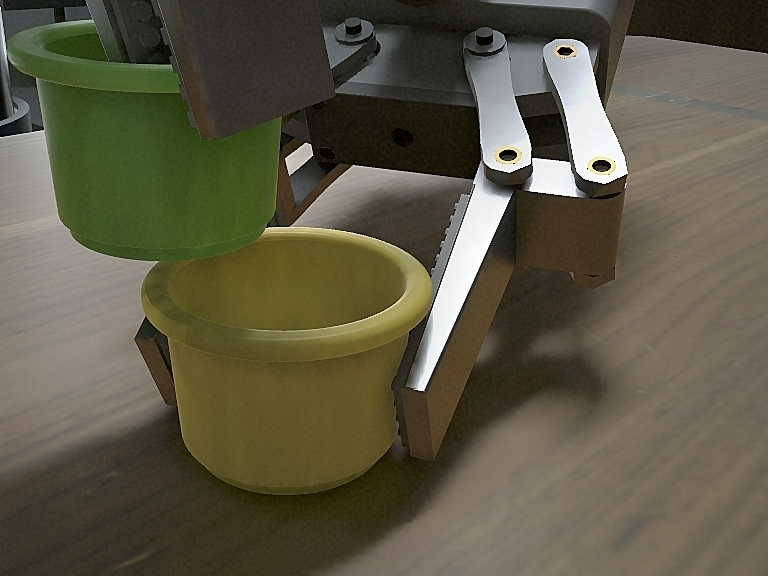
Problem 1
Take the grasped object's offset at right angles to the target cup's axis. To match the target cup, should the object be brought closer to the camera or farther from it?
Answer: Closer
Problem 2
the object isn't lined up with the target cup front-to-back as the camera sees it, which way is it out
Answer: back, away from the camera
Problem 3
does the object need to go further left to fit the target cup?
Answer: no
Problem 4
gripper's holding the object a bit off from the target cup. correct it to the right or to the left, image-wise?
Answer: to the right
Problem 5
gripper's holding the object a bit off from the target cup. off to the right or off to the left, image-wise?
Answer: to the left
